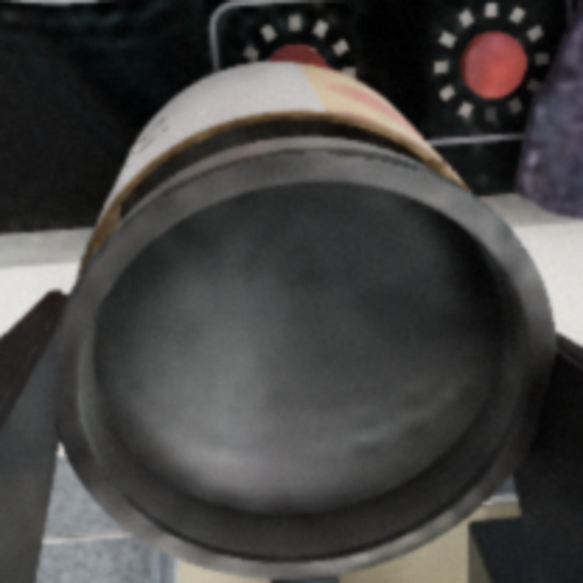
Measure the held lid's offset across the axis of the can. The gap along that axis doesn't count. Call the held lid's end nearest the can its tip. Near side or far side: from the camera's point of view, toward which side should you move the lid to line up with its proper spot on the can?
Far side
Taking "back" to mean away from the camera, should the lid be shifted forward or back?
back
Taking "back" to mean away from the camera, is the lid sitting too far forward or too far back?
too far forward
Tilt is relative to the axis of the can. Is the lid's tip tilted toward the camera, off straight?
Yes.
